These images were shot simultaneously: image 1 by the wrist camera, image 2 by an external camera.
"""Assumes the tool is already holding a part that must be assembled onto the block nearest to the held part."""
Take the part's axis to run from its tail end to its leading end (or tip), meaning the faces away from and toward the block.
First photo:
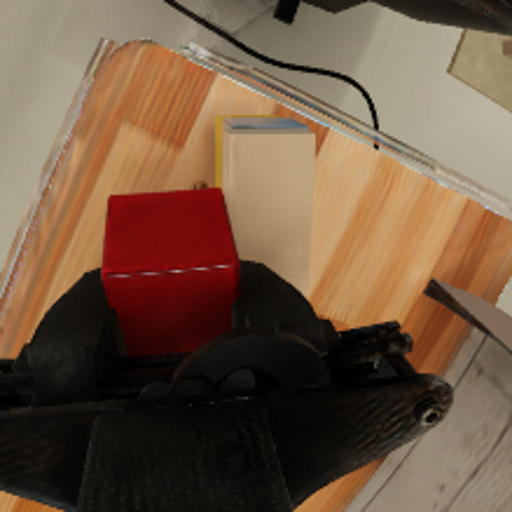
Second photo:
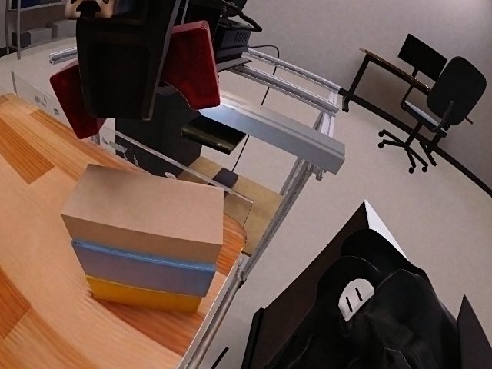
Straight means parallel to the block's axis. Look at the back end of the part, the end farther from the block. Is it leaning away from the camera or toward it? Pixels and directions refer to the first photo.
Away
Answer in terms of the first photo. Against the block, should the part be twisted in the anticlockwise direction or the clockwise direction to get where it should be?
clockwise
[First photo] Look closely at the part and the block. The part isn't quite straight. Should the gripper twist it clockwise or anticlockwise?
clockwise
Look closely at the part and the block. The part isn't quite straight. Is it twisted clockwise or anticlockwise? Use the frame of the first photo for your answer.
anticlockwise
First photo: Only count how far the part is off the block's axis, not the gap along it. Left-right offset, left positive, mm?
33 mm
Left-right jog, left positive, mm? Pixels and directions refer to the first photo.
-33 mm
